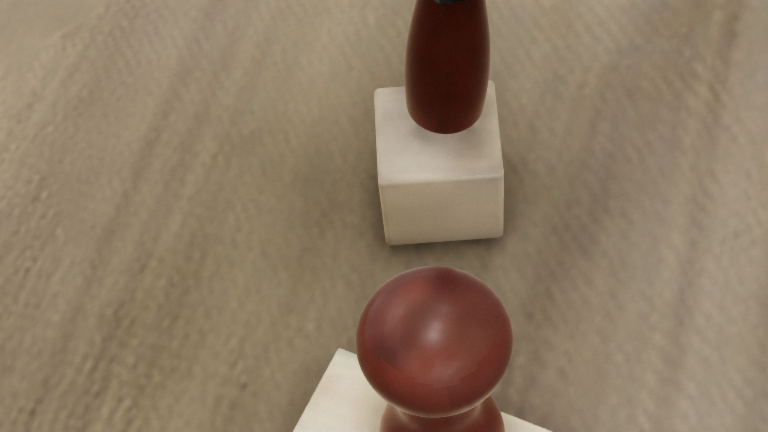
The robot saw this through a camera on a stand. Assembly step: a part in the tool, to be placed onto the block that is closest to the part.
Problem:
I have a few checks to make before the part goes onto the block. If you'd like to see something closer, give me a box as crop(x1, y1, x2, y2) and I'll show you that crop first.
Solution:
crop(310, 0, 570, 260)
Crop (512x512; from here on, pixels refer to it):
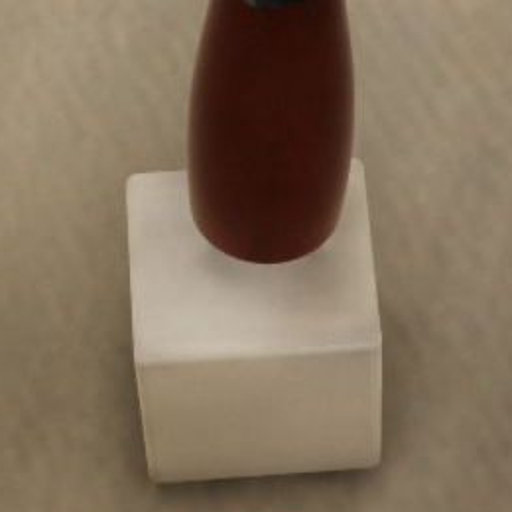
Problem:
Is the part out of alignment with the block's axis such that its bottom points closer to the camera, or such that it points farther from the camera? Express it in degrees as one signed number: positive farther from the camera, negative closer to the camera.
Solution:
-1
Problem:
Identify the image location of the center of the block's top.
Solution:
(250, 253)
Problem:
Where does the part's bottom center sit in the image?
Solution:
(265, 207)
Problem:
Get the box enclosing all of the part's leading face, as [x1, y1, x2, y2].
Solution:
[189, 149, 341, 267]
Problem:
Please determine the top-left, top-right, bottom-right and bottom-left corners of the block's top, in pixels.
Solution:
(124, 169), (362, 151), (382, 341), (133, 359)
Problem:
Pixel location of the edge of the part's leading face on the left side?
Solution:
(188, 208)
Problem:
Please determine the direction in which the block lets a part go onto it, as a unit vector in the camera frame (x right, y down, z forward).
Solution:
[0.07, 0.55, 0.83]
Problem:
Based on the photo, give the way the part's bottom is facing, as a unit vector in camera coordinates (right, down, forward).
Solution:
[0.00, 0.57, 0.82]
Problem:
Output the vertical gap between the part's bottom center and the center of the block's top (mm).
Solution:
8.3 mm
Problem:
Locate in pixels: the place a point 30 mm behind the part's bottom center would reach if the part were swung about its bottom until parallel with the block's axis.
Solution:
(256, 38)
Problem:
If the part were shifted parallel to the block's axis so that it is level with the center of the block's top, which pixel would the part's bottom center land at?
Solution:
(267, 250)
